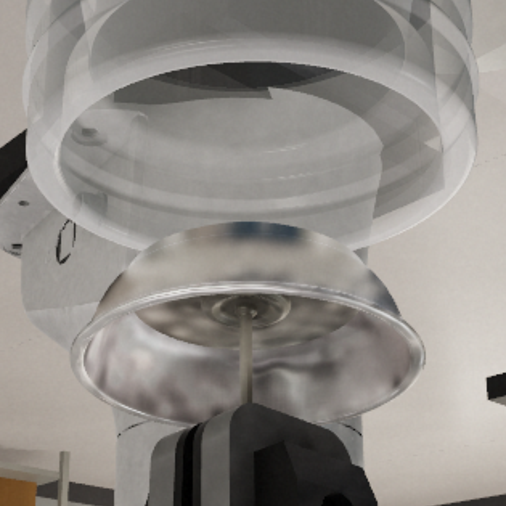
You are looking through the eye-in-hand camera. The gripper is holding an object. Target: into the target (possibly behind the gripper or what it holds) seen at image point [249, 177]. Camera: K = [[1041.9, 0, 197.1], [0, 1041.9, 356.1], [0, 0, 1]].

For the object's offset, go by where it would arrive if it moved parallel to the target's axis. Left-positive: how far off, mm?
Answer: 1 mm

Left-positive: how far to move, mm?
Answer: -1 mm

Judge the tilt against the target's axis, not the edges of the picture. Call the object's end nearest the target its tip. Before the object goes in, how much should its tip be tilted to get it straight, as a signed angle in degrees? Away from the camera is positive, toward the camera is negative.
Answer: -6°

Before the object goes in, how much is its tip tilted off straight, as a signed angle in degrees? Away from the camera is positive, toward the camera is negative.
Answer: +6°

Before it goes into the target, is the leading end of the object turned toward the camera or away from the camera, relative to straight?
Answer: away

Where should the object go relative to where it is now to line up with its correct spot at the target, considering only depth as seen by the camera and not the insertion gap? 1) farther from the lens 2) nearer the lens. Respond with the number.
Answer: 2
